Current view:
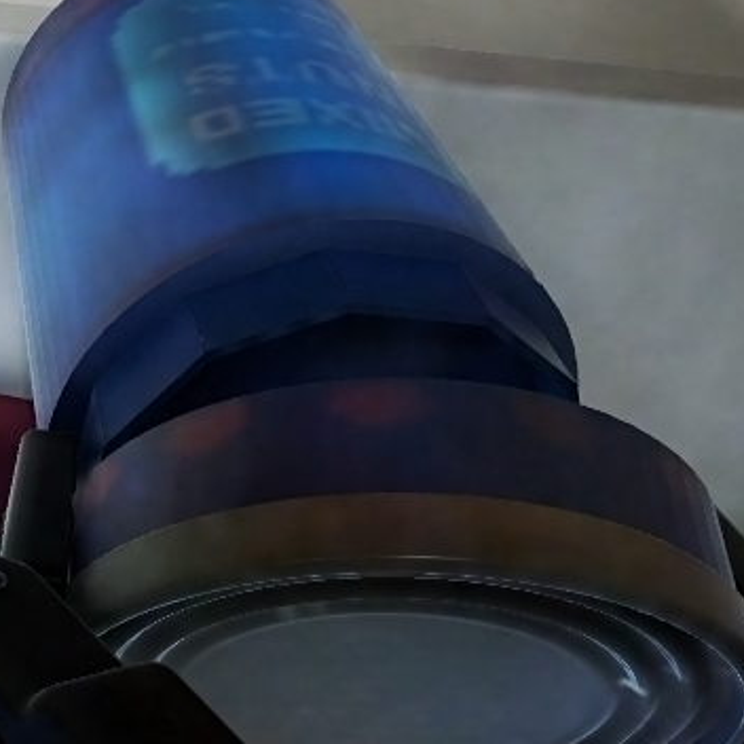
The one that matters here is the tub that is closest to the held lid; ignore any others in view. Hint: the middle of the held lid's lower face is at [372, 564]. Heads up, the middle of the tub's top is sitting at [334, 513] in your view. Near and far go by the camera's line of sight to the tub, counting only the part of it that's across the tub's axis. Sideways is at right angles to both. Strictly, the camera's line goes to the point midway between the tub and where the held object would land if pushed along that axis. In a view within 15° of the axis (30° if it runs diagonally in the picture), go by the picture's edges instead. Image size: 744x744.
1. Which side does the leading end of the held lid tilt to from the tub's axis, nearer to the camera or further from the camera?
Nearer
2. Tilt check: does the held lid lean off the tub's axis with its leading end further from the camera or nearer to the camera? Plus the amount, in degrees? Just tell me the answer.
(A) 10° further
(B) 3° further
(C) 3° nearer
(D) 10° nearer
D
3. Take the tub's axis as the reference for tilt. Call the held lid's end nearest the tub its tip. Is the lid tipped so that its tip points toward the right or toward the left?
Its tip points toward the right.
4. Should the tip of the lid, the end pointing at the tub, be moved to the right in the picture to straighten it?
No
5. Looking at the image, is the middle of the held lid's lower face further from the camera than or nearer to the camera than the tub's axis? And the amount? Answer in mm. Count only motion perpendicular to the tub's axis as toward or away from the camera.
5 mm nearer
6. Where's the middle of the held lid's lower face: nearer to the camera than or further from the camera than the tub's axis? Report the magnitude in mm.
5 mm nearer
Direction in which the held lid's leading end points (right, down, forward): [0.09, -0.78, 0.62]
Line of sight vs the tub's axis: 49°
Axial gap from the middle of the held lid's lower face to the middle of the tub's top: 14 mm
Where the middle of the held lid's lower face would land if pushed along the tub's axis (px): [339, 482]
